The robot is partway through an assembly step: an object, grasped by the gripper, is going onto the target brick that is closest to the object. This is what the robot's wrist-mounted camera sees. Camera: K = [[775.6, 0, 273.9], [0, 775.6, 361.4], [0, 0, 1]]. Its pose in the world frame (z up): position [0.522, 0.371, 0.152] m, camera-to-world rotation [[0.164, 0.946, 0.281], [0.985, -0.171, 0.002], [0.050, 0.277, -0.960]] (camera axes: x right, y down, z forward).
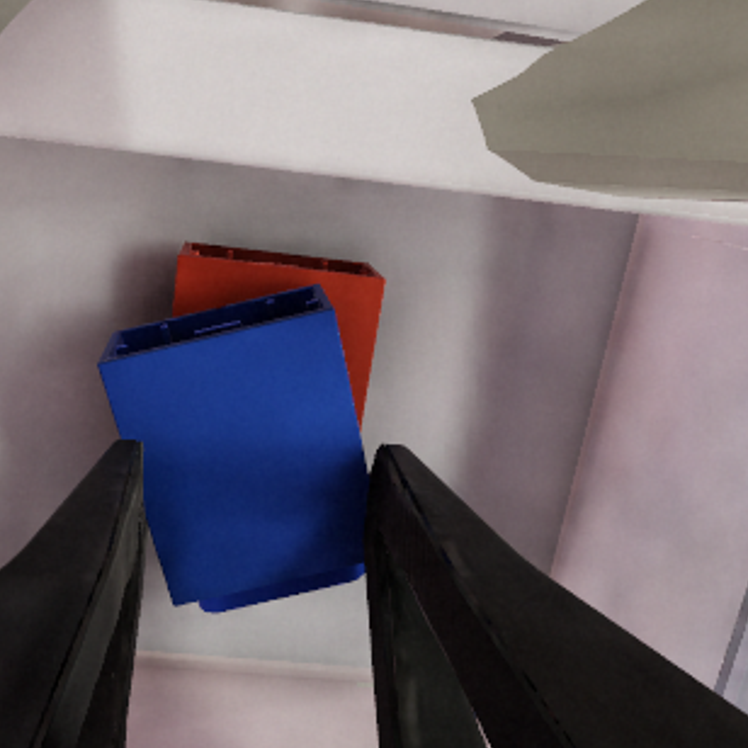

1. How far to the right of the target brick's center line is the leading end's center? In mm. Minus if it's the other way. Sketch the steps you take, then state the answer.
Leading end at [245, 422], target brick at [267, 387]
Gap along the axis ≈ 1.7 mm
Pushed straight on, it lands at [245, 419]
Its miss has a component of 24.6 px to the left
Scale that way ≈ 6.33 px/mm
Offset = 24.6 / 6.33 = 3.9 mm
Answer: -3.9
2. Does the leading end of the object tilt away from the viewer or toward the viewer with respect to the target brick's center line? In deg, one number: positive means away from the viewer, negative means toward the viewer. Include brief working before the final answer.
Leading end at [245, 422]
10 mm back along its center line: [247, 448]
If it were straight, that would be at [246, 447]
The difference has a component of 1.8 px away from the viewer
At about 6.43 px/mm, that's 1.8 / 6.43 = 0.3 mm
Its rear end leans asin(0.3 / 10) = 2° that way, so its leading end points toward the viewer
Answer: -2
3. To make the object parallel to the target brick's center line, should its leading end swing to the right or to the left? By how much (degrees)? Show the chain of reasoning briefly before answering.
Leading end at [245, 422]
10 mm back along its center line: [247, 448]
If it were straight, that would be at [246, 447]
The difference has a component of 0.7 px to the right
At about 6.92 px/mm, that's 0.7 / 6.92 = 0.1 mm
Its rear end leans asin(0.1 / 10) = 1° that way, so its leading end points to the left
Answer: Right, 1°
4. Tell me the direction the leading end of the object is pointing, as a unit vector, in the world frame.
[-0.03, -0.01, -1.00]
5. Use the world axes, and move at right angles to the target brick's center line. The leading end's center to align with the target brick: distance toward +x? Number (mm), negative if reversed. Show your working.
Move to the right ≈ 3.9 mm, along [0.09, 1.00, 0.00]
Move away from the viewer ≈ -5.0 mm, along [1.00, -0.09, 0.00]
x: 3.9 × 0.09 + -5.0 × 1.0 = -4.6 mm
Answer: -4.6
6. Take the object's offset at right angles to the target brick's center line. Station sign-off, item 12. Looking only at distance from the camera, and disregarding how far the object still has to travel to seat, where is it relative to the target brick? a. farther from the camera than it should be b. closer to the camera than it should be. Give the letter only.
a
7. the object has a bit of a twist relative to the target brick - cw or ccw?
ccw
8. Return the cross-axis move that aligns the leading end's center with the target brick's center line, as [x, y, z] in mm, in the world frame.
[-4.6, 4.3, 0.0]
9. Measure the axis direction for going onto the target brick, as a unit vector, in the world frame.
[0.00, 0.00, -1.00]
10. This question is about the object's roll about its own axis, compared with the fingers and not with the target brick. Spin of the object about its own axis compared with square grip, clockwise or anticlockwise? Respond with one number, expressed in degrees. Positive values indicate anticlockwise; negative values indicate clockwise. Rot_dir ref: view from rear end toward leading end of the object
15
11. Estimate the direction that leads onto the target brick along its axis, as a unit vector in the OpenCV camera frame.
[-0.05, -0.28, 0.96]
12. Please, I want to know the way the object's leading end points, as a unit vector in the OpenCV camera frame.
[-0.06, -0.30, 0.95]
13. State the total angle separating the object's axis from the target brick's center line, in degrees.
2°
